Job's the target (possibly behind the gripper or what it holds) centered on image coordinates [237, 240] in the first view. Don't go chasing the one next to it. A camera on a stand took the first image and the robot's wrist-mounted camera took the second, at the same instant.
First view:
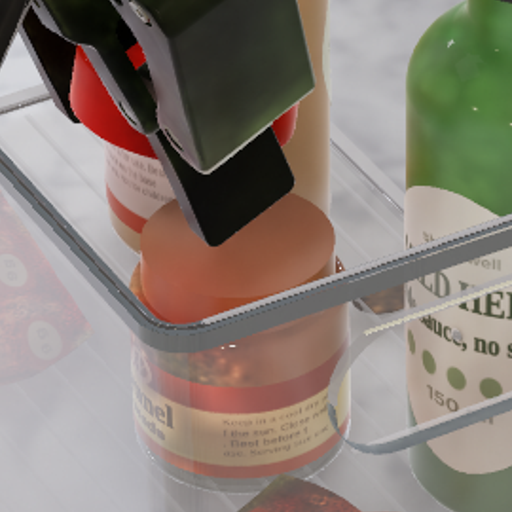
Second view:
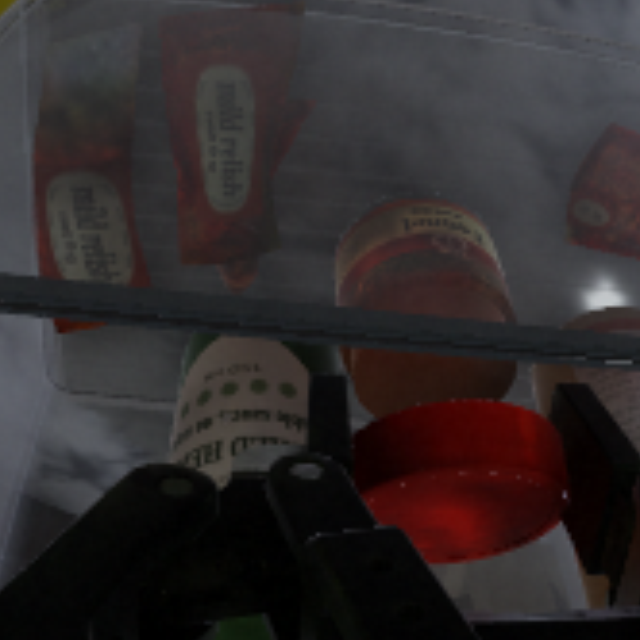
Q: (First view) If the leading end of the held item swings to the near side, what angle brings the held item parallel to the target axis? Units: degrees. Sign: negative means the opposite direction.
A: -6

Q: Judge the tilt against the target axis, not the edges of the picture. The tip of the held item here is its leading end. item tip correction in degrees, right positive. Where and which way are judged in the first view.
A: 9

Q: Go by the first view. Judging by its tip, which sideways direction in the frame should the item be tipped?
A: Right

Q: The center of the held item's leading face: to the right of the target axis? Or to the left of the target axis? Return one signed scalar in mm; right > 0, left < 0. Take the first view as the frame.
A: -10.0

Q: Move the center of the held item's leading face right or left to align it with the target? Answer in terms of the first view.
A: right

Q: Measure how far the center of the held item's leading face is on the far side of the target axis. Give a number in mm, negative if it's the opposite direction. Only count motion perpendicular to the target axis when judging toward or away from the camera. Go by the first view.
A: -12.0
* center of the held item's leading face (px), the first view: (182, 111)
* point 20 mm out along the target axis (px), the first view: (235, 158)
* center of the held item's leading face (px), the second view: (448, 461)
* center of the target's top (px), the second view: (435, 375)
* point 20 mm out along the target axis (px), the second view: (446, 437)
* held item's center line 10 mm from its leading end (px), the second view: (453, 507)
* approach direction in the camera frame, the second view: [0.02, -0.63, 0.78]
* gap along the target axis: 39.9 mm
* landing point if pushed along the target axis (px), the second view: (424, 327)
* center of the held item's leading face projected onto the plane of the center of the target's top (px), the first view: (188, 276)
